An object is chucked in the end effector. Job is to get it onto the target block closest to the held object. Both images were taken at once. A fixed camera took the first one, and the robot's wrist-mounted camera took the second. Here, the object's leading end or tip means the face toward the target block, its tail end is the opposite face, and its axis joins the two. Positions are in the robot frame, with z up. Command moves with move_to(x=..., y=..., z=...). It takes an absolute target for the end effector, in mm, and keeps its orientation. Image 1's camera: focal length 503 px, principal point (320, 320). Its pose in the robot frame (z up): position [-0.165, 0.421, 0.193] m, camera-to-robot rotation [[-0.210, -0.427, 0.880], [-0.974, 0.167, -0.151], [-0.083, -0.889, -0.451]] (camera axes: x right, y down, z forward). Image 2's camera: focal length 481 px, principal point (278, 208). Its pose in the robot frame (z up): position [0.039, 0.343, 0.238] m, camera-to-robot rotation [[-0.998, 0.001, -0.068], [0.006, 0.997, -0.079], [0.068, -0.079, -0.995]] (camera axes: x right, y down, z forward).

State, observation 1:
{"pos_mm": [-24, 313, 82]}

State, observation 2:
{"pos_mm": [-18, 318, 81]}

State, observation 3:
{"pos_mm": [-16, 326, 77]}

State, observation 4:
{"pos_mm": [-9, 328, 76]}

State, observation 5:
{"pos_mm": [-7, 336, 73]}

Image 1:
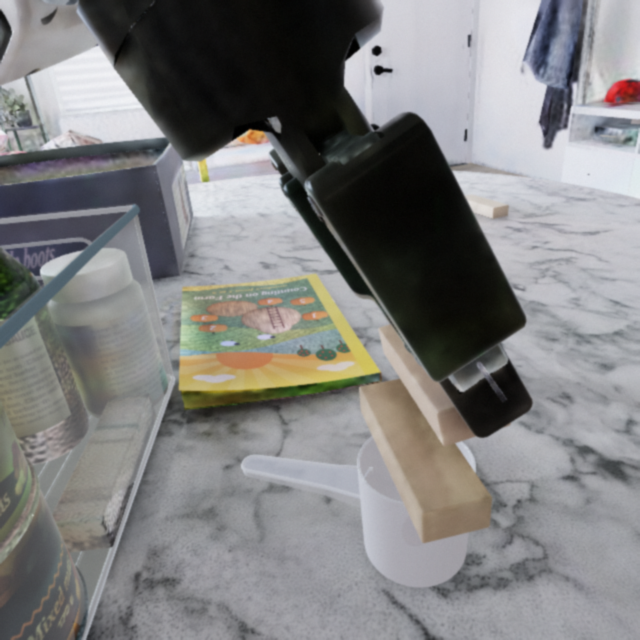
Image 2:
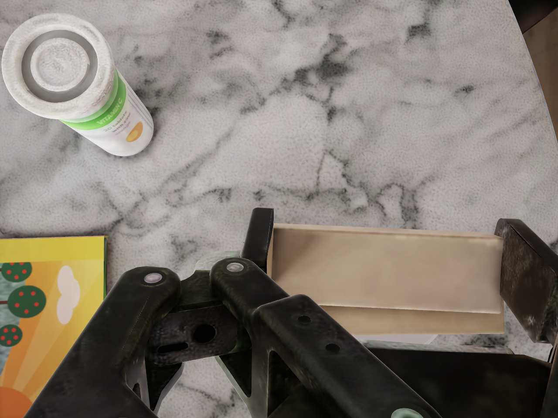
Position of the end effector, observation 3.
[-16, 326, 77]
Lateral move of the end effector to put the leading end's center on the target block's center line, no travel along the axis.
move_to(x=-20, y=351, z=73)
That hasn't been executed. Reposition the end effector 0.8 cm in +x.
move_to(x=1, y=336, z=73)
